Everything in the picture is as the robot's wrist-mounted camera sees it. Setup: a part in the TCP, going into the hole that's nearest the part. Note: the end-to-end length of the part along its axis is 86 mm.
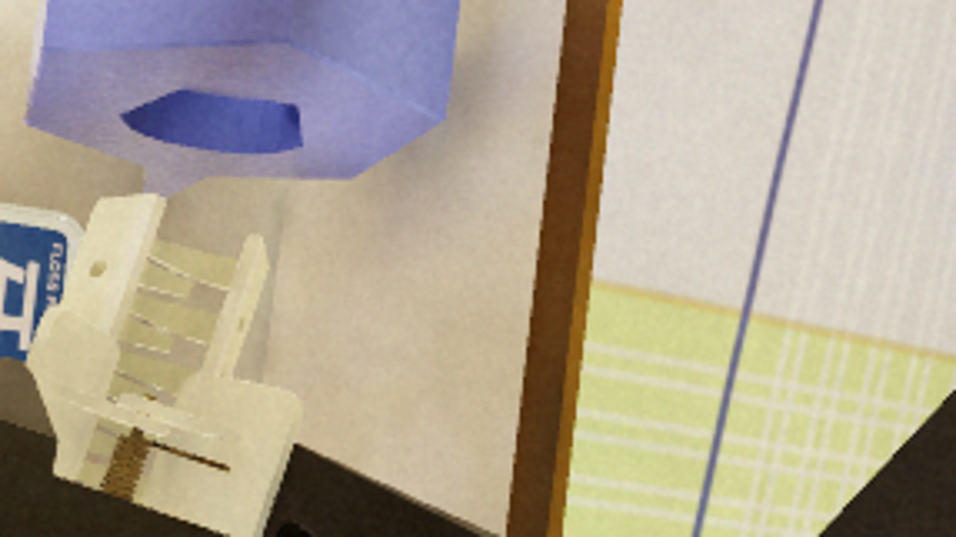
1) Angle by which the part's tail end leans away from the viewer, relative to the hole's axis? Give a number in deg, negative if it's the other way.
-1
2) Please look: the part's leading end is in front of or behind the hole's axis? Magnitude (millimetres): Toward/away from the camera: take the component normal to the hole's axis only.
7 mm in front
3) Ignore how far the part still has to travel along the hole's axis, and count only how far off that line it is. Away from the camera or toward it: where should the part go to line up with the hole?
Away from it
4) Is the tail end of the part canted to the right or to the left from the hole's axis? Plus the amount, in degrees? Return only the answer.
12 deg left
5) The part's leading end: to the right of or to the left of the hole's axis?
Left
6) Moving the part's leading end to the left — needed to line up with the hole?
No
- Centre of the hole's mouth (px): (218, 124)
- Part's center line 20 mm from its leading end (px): (152, 336)
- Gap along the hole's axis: 21 mm
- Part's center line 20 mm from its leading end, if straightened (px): (176, 341)
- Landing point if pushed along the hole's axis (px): (204, 109)
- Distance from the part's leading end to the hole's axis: 8 mm
